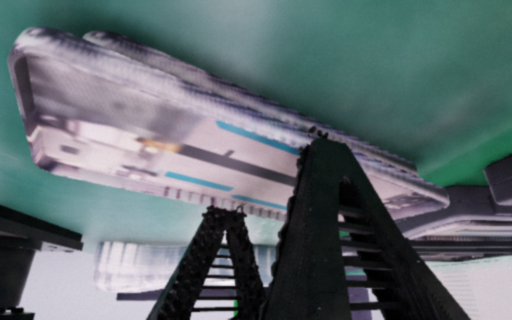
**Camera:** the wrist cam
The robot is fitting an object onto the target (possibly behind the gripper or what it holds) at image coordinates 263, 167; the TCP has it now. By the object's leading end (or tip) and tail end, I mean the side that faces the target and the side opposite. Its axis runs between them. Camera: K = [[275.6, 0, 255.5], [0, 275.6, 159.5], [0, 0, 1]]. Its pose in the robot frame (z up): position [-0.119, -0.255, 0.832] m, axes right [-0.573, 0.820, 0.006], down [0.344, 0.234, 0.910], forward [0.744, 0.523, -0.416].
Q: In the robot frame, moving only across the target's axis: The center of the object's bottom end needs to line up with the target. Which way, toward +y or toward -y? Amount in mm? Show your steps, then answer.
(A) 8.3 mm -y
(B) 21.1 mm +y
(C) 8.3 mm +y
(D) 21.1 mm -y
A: Move to the right ≈ 0.6 mm, along [-0.60, 0.80, 0.00]
Move away from the viewer ≈ 13.0 mm, along [0.80, 0.60, 0.00]
y: 0.6 × 0.8 + 13.0 × 0.6 = 8.3 mm
Answer: C
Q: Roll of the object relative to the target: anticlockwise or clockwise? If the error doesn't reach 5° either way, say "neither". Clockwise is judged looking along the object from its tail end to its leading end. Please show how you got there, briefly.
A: Across its leading end, its midline runs from [33, 105] to [382, 208]
Matched to the target, that would run from [32, 97] to [375, 210]
So it's rolled about 3° anticlockwise
Answer: neither
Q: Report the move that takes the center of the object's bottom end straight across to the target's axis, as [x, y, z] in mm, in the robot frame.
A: [10.1, 8.3, 0.0]
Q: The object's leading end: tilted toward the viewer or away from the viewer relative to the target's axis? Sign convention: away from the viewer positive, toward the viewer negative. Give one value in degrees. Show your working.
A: Leading end at [262, 172]
10 mm back along its center line: [261, 194]
If it were straight, that would be at [262, 194]
The difference has a component of 0.3 px toward the viewer
At about 0.71 px/mm, that's 0.3 / 0.71 = 0.4 mm
Its tail end leans asin(0.4 / 10) = 2° that way, so its leading end points away from the viewer
Answer: 2
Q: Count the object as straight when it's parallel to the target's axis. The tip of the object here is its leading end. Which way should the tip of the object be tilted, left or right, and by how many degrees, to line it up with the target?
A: Left, 3 degrees
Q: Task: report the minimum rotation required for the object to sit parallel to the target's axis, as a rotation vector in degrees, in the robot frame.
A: [-3, 0, 0]
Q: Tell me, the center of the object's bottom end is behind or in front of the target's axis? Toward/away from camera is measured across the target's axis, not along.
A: In front
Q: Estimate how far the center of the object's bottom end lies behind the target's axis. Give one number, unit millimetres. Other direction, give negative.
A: -13.0
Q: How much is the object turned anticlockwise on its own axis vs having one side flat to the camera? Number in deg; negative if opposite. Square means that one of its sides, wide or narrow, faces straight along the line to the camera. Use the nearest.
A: -32
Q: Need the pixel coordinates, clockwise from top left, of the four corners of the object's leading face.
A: [15, 6], [453, 189], [333, 221], [42, 153]
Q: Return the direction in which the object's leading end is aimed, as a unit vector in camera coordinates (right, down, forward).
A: [0.04, -0.89, 0.45]
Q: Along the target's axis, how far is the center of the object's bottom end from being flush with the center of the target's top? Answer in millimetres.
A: 8.2 mm
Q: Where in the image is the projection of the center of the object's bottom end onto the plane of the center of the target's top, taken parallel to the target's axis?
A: [262, 156]
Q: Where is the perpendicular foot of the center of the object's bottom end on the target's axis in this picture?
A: [263, 182]
